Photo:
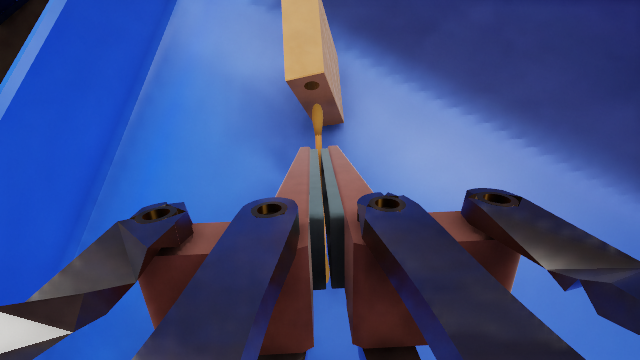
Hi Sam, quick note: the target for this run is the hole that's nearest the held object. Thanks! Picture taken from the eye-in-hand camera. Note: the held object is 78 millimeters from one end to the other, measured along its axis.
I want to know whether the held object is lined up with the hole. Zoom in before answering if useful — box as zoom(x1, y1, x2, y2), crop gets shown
zoom(270, 50, 380, 160)
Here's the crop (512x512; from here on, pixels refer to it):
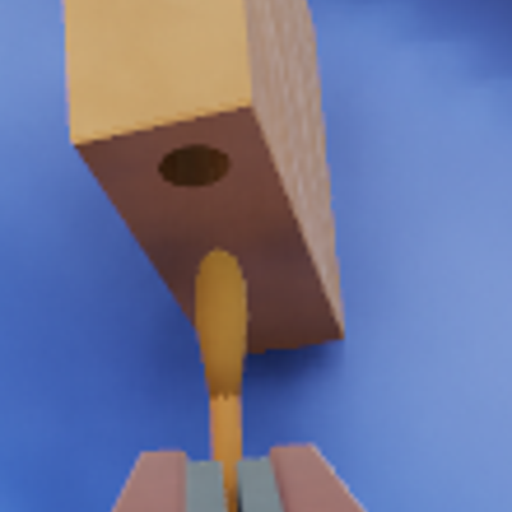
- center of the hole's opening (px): (194,166)
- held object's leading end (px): (218,251)
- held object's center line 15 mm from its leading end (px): (225,415)
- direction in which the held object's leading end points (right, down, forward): [-0.04, -1.00, -0.04]
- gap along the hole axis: 3.2 mm
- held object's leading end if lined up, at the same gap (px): (197,200)
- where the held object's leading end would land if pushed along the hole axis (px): (216,219)
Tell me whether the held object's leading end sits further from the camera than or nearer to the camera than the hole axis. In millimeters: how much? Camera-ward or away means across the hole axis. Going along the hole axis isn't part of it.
further, 8.6 mm
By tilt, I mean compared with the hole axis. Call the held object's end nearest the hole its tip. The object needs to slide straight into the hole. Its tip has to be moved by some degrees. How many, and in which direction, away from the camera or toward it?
15 degrees, away from the camera.
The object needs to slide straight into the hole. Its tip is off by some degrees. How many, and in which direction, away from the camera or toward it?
15 degrees, toward the camera.
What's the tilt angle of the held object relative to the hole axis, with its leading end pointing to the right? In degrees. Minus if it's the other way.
2
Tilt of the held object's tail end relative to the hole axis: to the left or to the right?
left
